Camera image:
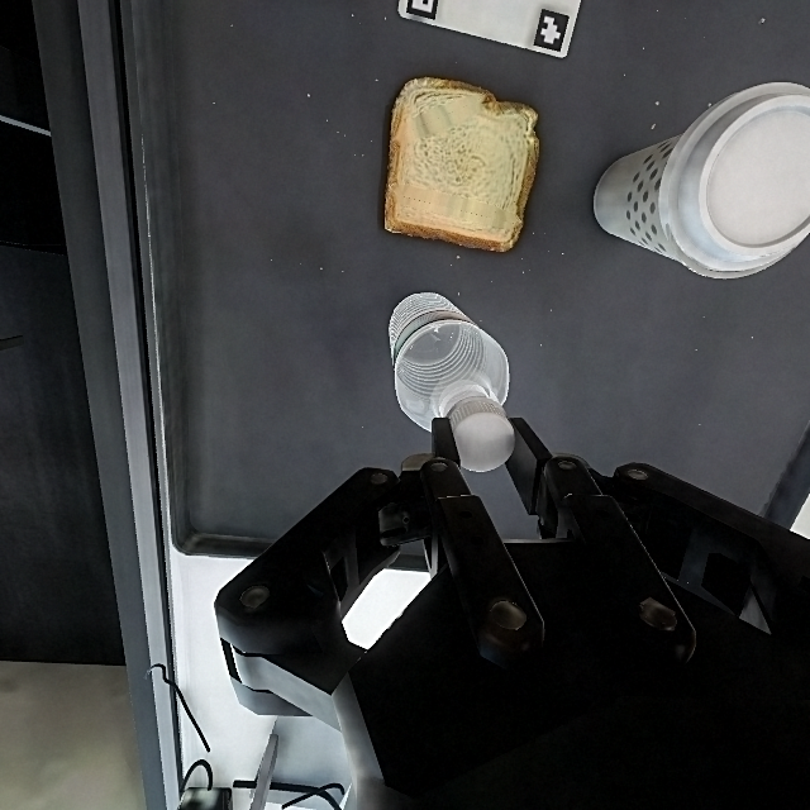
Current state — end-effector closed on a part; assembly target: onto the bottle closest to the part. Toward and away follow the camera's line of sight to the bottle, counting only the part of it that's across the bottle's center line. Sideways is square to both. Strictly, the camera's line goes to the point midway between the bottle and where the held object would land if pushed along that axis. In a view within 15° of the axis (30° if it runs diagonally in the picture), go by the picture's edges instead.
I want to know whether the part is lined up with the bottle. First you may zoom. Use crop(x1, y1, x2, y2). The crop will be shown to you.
crop(400, 360, 530, 490)
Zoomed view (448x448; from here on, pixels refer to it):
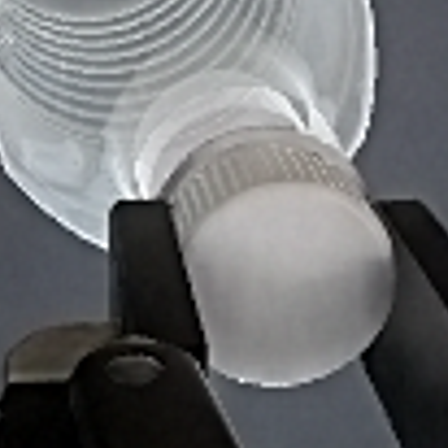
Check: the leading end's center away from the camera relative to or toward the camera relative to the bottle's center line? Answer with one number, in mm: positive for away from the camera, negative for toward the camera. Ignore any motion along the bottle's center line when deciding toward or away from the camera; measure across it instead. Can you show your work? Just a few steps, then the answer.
Leading end at (258, 229), bottle at (236, 190)
Gap along the axis ≈ 2.8 mm
Pushed straight on, it lands at (253, 220)
Its miss has a component of 33.6 px away from the camera
Scale that way ≈ 7.36 px/mm
Offset = 33.6 / 7.36 = 4.6 mm
Answer: 4.6
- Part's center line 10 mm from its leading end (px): (274, 265)
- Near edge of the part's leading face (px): (212, 135)
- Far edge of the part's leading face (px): (301, 318)
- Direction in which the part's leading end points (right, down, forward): [-0.03, -0.36, 0.93]
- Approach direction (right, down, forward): [-0.05, -0.37, 0.93]
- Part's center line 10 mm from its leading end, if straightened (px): (276, 266)
